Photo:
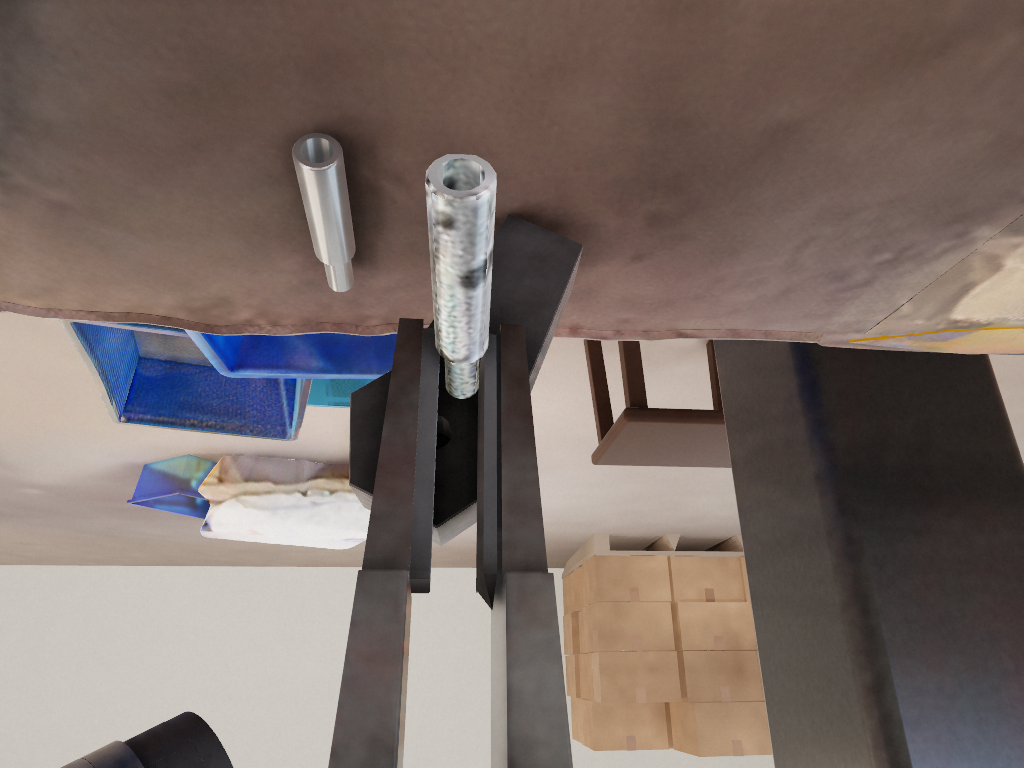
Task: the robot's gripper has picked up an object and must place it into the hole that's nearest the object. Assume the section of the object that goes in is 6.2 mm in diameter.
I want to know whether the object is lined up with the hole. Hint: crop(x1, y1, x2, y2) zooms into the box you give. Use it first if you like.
crop(390, 250, 610, 470)
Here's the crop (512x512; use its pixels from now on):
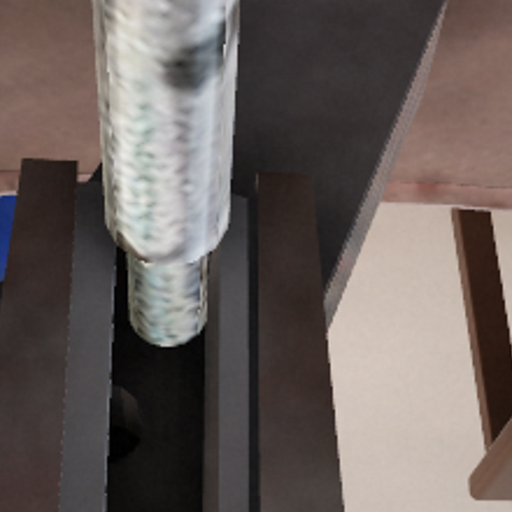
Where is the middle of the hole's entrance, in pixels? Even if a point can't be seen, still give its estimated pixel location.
(100, 423)
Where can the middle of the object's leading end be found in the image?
(168, 317)
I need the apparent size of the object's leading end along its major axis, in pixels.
76
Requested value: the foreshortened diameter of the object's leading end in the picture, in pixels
64
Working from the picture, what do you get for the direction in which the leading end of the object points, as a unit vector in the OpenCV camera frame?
[-0.06, 0.53, 0.84]
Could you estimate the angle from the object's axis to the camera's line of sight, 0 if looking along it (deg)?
32
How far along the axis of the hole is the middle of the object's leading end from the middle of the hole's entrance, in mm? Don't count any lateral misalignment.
4.4 mm
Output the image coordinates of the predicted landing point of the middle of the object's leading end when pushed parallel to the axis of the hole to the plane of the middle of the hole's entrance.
(169, 338)
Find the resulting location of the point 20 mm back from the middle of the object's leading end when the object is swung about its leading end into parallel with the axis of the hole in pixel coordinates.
(163, 202)
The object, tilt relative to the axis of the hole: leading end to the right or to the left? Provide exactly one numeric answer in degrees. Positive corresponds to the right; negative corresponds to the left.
-2
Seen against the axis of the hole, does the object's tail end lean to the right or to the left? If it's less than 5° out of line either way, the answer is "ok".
ok
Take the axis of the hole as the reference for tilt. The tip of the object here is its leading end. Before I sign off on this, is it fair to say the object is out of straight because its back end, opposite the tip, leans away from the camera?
Yes
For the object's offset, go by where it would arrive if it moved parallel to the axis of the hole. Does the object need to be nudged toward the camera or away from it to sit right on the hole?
Toward it
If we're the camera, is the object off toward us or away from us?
away from us
